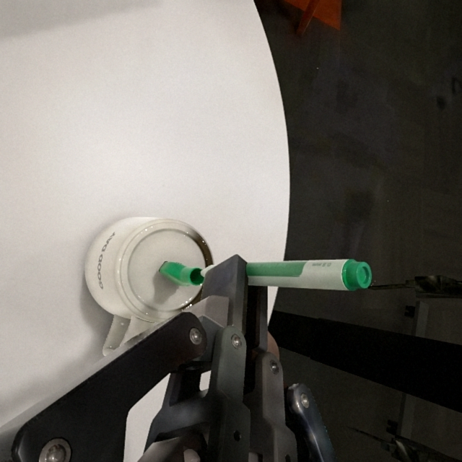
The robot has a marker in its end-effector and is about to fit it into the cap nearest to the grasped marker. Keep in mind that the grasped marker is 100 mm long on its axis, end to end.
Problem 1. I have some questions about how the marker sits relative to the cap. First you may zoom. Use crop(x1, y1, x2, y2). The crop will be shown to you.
crop(140, 230, 240, 330)
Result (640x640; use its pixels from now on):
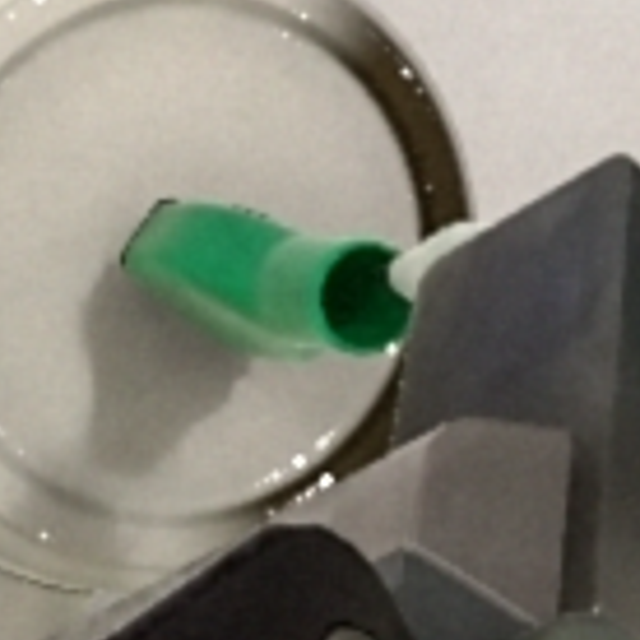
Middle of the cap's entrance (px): (367, 297)
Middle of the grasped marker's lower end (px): (371, 274)
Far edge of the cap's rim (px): (413, 301)
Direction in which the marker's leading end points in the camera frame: [-0.61, 0.09, 0.79]
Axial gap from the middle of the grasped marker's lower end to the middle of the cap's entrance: 15.3 mm
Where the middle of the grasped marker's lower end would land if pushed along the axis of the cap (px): (305, 268)
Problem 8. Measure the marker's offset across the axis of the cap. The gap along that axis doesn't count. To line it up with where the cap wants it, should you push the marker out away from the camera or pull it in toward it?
Push out
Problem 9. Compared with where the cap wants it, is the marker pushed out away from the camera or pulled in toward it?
Pulled in
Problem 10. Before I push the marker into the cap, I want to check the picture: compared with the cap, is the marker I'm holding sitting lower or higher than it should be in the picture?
higher
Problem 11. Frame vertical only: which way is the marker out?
Toward the top
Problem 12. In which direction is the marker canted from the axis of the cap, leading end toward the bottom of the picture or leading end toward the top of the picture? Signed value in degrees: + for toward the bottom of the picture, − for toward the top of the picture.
3
